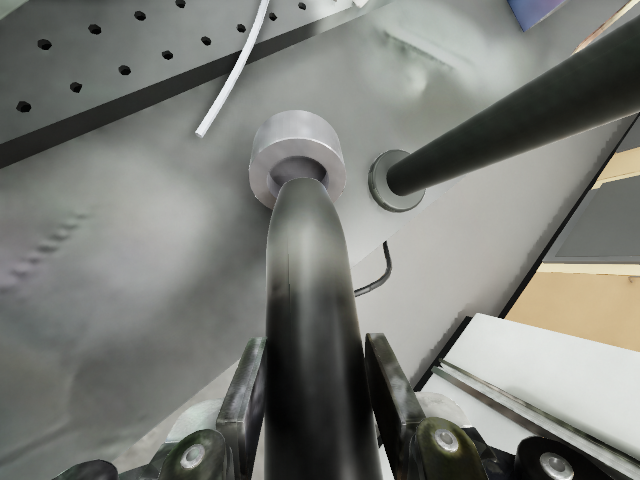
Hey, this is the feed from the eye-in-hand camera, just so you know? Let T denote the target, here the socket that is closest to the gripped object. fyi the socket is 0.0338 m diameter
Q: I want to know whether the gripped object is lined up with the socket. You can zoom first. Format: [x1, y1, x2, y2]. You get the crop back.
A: [100, 120, 460, 480]
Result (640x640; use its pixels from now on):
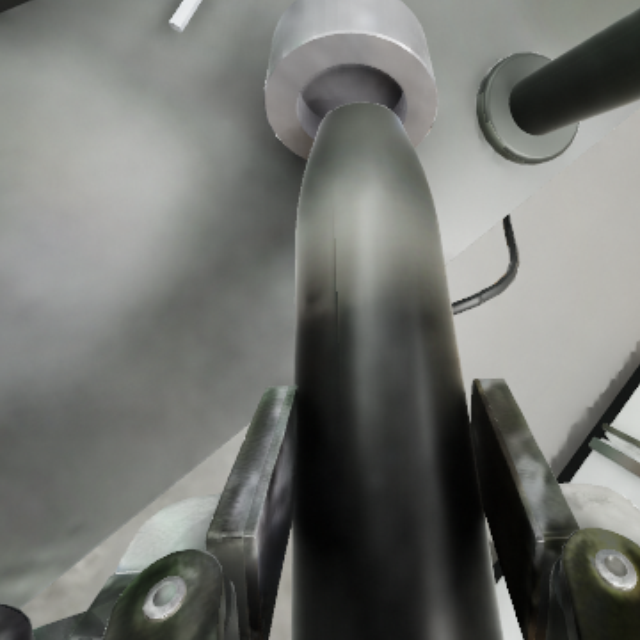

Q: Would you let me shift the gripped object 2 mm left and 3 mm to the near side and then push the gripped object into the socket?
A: Not yet. Tilt the gripped object's back end 11° to the near side, pivoting on its leading end. Then make that move, and guide it straight in.
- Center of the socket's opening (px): x=352, y=112
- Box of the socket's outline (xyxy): [296, 63, 407, 151]
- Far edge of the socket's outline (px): x=354, y=151
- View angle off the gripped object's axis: 52°
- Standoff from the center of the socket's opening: 3 mm
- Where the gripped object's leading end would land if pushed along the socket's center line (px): x=360, y=120
